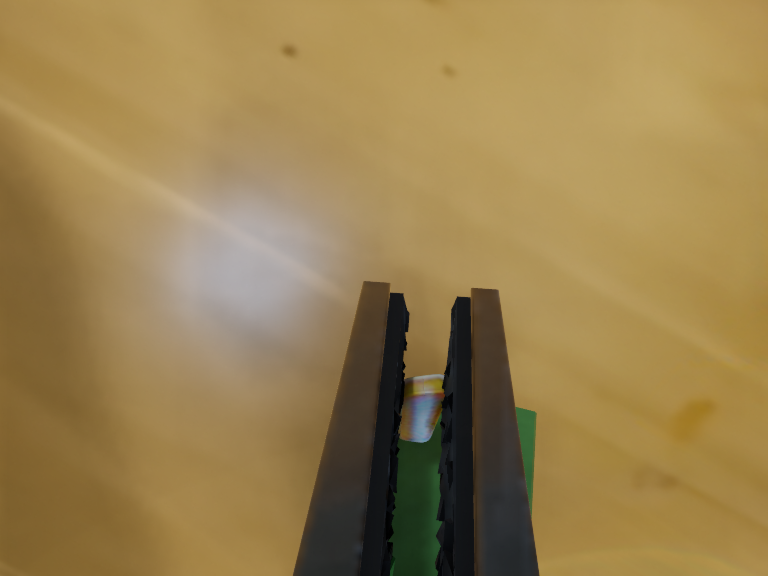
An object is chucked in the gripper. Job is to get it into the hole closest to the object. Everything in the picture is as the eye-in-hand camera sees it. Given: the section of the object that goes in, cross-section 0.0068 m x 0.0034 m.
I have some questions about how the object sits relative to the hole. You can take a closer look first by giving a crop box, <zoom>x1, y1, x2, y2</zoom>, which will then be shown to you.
<zoom>240, 286, 530, 576</zoom>
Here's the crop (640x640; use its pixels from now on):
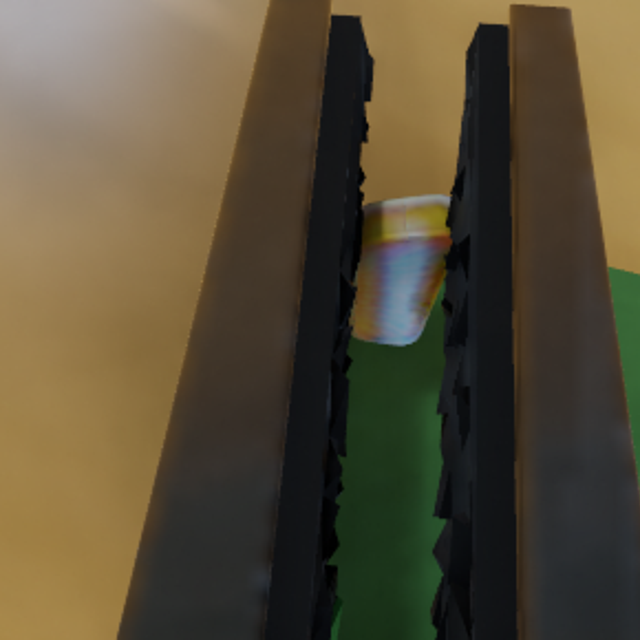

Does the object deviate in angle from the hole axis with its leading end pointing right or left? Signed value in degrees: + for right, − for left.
+4

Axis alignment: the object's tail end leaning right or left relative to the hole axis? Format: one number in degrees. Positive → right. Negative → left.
-4

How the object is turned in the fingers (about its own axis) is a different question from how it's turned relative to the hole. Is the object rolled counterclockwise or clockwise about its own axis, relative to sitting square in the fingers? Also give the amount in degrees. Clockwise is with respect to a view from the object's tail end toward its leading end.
counterclockwise, 6°

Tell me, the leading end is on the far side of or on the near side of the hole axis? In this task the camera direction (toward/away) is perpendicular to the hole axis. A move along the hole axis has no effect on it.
far side

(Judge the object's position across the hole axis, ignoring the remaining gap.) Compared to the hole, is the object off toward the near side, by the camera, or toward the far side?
Toward the far side, 8.2 mm.

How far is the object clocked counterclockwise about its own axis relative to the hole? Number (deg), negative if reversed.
+11

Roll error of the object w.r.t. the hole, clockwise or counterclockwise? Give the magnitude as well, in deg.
counterclockwise, 11°

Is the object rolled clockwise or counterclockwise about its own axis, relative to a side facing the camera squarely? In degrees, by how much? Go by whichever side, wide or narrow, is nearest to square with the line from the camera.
counterclockwise, 15°
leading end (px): (382, 333)
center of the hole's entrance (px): (289, 613)
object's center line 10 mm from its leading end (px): (402, 254)
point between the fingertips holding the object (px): (410, 140)
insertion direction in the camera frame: [-0.18, 0.67, 0.72]
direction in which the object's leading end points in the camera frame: [-0.12, 0.68, 0.72]

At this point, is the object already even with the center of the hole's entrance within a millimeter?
no
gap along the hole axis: 30.2 mm
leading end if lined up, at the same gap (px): (363, 427)
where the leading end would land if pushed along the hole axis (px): (308, 524)
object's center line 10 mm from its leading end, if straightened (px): (411, 256)
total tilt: 4°
